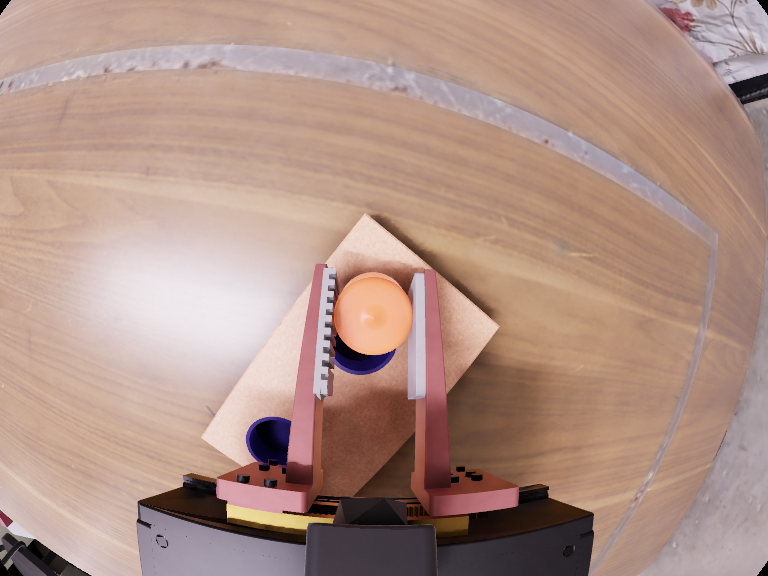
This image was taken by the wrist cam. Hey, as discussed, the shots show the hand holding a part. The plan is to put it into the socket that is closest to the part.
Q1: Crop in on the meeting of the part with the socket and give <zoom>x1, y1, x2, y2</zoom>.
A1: <zoom>200, 220, 420, 440</zoom>
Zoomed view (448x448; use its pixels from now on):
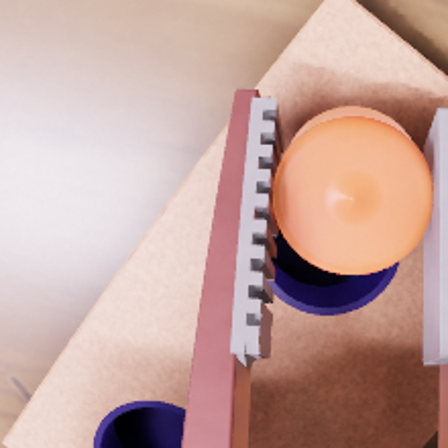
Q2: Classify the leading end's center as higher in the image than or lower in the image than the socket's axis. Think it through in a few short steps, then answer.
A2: Leading end at x=351, y=174, socket at x=328, y=245
Gap along the axis ≈ 5.0 mm
Pushed straight in, it lands at x=349, y=171
Its miss has a component of 73.6 px toward the top of the picture
Scale that way ≈ 4.71 px/mm
Offset = 73.6 / 4.71 = 15.6 mm
Answer: higher
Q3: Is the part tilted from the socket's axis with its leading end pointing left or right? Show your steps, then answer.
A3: Leading end at x=351, y=174
20 mm back along its center line: x=353, y=193
If it were straight, that would be at x=364, y=191
The difference has a component of 11.1 px left
At about 5.88 px/mm, that's 11.1 / 5.88 = 1.9 mm
Its back end leans asin(1.9 / 20) = 5° that way, so its leading end points right
Answer: right
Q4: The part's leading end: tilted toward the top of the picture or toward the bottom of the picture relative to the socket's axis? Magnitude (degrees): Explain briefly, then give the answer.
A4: Leading end at x=351, y=174
20 mm back along its center line: x=353, y=193
If it were straight, that would be at x=364, y=191
The difference has a component of 1.4 px toward the bottom of the picture
At about 5.82 px/mm, that's 1.4 / 5.82 = 0.2 mm
Its back end leans asin(0.2 / 20) = 1° that way, so its leading end points toward the top of the picture
Answer: up, 1°
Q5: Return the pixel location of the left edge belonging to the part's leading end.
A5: x=283, y=175
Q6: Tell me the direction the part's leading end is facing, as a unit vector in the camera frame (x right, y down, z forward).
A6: [-0.04, -0.10, 0.99]
